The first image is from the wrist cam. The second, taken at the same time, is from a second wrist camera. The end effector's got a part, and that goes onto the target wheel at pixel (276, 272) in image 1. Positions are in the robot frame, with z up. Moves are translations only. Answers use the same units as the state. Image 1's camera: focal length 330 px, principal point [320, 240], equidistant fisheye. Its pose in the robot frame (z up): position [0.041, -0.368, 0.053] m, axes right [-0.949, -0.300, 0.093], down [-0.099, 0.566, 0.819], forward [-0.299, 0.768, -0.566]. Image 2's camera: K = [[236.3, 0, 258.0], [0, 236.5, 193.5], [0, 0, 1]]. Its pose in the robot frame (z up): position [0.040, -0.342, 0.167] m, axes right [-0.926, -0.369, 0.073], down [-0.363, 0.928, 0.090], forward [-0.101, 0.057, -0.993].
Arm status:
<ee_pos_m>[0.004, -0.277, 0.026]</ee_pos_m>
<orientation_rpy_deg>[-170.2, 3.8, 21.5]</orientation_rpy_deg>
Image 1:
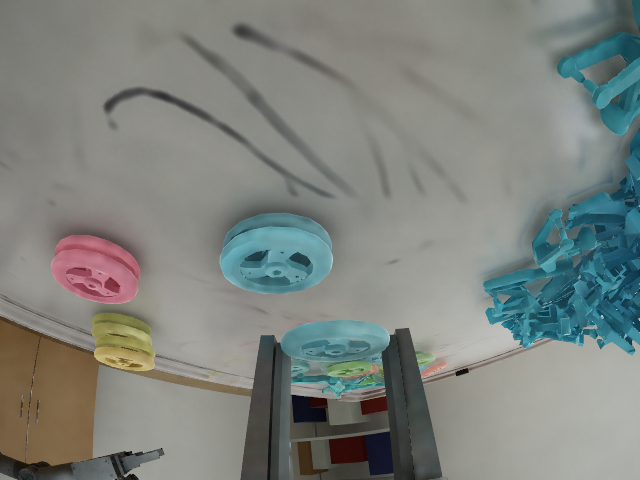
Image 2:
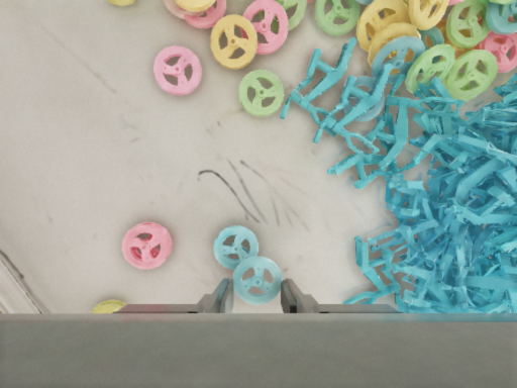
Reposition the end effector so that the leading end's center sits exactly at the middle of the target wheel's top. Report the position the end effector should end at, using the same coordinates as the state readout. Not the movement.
[0.022, -0.286, 0.012]
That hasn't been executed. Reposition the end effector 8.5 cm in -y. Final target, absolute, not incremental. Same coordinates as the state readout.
[0.004, -0.362, 0.026]
